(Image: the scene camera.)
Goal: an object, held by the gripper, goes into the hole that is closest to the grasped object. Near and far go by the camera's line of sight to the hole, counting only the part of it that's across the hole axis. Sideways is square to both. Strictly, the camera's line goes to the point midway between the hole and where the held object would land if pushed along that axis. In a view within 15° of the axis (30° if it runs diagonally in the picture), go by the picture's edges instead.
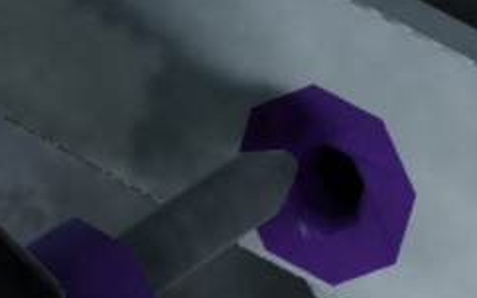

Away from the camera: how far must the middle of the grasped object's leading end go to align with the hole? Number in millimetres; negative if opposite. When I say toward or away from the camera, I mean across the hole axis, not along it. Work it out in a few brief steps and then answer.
Leading end at x=287, y=163, hole at x=323, y=185
Gap along the axis ≈ 8.6 mm
Pushed straight in, it lands at x=338, y=131
Its miss has a component of 41.0 px towards the camera
Scale that way ≈ 9.43 px/mm
Offset = 41.0 / 9.43 = 4.3 mm
Answer: 4.3
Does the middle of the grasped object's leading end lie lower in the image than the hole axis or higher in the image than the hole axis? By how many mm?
Higher, 3.3 mm
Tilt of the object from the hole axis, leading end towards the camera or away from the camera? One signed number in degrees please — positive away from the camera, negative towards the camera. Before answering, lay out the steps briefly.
If it were straight, the object would be seen about 37° from end-on
It's seen about 42° from end-on
Its back end leans 42 - 37 = 5° away from the camera, so its leading end points towards the camera
Answer: -5
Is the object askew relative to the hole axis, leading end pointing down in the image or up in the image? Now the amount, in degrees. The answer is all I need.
Up, 2°
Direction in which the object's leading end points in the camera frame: [0.55, -0.38, 0.75]
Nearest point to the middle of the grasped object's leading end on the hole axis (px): x=272, y=217
